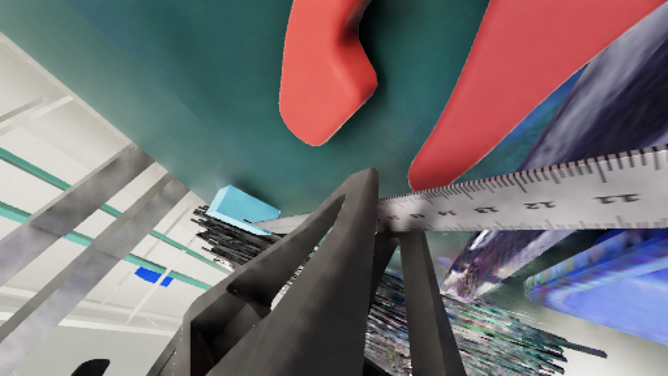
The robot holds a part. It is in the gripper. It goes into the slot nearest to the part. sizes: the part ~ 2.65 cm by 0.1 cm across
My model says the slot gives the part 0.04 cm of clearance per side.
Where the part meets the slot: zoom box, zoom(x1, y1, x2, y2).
zoom(210, 170, 360, 320)
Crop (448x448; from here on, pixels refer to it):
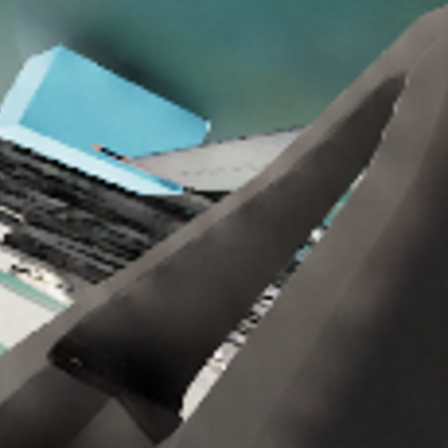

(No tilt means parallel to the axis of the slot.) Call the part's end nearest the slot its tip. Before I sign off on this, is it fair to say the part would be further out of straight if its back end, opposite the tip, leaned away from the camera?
No

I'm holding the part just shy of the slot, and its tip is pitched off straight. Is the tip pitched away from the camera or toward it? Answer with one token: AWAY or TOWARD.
AWAY

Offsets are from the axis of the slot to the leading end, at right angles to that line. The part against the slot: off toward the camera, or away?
toward the camera

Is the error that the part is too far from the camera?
No

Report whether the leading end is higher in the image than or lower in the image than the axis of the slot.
Lower

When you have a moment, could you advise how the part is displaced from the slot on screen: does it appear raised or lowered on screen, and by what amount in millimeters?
Lowered, 5.2 mm
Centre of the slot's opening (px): (130, 161)
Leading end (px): (157, 174)
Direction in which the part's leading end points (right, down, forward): [-0.57, 0.18, 0.80]
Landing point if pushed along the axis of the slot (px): (110, 175)
